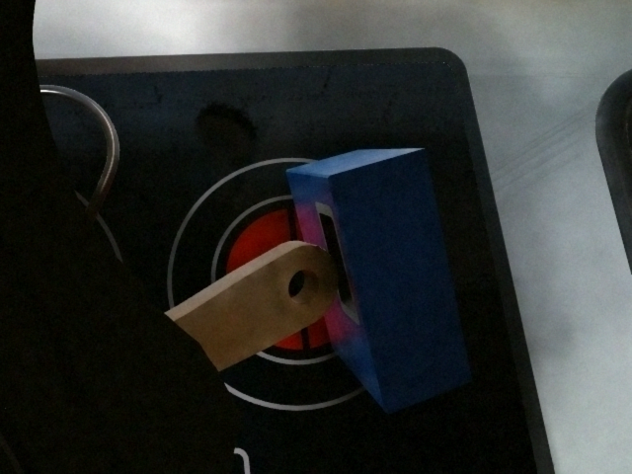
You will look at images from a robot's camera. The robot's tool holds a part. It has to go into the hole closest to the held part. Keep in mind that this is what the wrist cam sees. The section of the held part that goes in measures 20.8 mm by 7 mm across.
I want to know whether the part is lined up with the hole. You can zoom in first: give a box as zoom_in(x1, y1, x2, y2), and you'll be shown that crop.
zoom_in(120, 140, 420, 440)
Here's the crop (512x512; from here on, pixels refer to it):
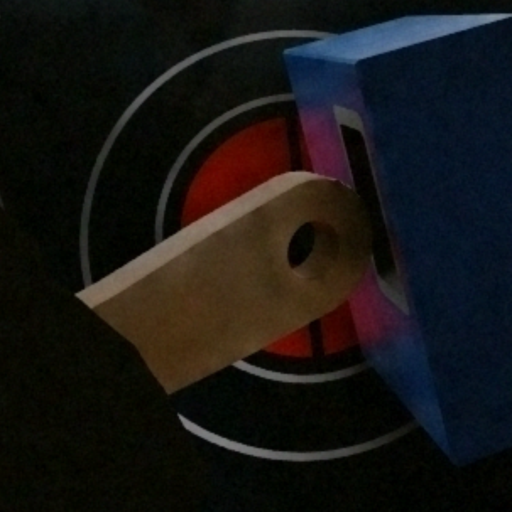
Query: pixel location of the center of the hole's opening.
(370, 208)
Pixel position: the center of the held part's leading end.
(358, 214)
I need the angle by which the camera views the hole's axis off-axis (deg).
76°
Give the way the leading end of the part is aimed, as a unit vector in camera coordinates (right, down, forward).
[0.78, -0.40, 0.48]
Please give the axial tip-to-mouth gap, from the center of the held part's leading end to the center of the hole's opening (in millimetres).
2.7 mm
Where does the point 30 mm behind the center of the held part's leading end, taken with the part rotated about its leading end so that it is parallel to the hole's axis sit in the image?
(164, 276)
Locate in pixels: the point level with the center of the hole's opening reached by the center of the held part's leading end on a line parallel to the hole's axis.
(374, 208)
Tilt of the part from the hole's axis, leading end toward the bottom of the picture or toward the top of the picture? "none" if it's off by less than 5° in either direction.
Up
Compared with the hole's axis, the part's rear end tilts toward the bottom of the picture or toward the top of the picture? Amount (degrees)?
Down, 9°
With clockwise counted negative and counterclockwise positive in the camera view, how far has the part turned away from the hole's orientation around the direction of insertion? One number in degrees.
-6°
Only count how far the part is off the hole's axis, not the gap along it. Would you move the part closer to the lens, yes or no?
No
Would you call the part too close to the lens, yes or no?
Yes
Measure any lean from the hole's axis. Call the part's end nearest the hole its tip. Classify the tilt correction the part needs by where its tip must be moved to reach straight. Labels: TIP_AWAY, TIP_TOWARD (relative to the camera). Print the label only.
TIP_TOWARD
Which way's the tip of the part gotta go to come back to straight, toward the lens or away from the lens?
Toward
